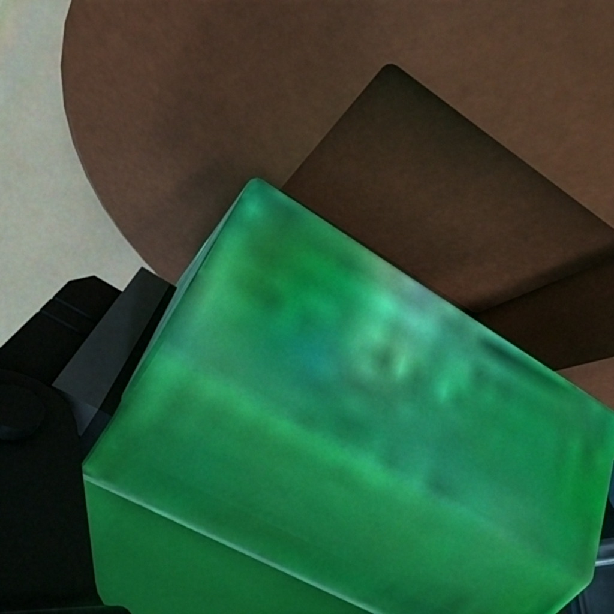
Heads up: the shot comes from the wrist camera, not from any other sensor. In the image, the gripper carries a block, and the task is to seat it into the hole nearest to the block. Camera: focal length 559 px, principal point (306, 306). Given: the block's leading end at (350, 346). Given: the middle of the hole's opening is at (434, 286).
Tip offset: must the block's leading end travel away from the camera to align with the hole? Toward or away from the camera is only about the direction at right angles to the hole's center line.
no

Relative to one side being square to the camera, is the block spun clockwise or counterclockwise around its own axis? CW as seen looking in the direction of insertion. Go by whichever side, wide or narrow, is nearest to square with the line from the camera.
clockwise

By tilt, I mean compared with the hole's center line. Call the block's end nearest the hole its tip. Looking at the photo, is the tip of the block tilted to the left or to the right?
To the right.

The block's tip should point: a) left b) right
a

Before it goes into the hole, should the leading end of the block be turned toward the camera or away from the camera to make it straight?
away

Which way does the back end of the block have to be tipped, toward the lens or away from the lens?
Toward the lens

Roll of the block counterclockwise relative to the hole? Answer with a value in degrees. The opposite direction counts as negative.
+1

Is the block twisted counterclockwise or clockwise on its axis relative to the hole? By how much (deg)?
1° counterclockwise
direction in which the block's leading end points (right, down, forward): [0.39, -0.83, 0.40]
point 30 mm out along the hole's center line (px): (389, 445)
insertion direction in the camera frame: [0.33, -0.82, 0.46]
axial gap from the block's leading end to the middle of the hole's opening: 13.6 mm
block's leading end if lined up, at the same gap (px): (416, 352)
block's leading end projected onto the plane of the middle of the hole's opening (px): (371, 285)
